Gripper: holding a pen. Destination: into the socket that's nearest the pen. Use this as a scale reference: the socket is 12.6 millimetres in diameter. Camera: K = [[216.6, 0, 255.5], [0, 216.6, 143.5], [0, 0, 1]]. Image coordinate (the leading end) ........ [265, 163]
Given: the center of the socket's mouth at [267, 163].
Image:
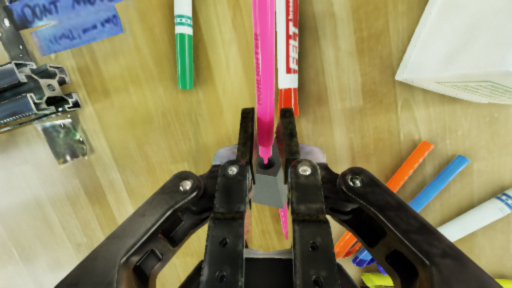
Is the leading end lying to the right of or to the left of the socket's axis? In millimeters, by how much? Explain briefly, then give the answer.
Leading end at [265, 163], socket at [267, 163]
Gap along the axis ≈ 2.3 mm
Pushed straight in, it lands at [266, 165]
Its miss has a component of 1.2 px to the left
Scale that way ≈ 1.46 px/mm
Offset = 1.2 / 1.46 = 0.8 mm
Answer: 0.8 mm left
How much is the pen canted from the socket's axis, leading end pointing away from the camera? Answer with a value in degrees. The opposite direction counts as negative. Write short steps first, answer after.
If it were straight, the pen would be seen about 49° from end-on
It's seen about 41° from end-on
Its rear end leans 49 - 41 = 8° nearer to the camera, so its leading end points further from the camera
Answer: 8
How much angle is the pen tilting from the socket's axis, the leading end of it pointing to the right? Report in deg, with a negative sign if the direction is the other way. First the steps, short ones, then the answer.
Leading end at [265, 163]
50 mm back along its center line: [264, 99]
If it were straight, that would be at [248, 95]
The difference has a component of 14.7 px to the right
At about 1.9 px/mm, that's 14.7 / 1.9 = 7.7 mm
Its rear end leans asin(7.7 / 50) = 9° that way, so its leading end points to the left
Answer: -9
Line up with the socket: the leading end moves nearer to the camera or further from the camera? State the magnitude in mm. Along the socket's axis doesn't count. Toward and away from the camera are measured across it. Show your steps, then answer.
Leading end at [265, 163], socket at [267, 163]
Gap along the axis ≈ 2.3 mm
Pushed straight in, it lands at [266, 165]
Its miss has a component of 2.2 px nearer to the camera
Scale that way ≈ 0.97 px/mm
Offset = 2.2 / 0.97 = 2.3 mm
Answer: 2.3 mm further
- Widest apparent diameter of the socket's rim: 18 px
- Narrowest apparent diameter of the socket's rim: 12 px
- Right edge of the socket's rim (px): [275, 161]
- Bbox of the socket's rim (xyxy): [258, 157, 276, 169]
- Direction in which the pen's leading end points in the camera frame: [0.04, 0.72, 0.69]
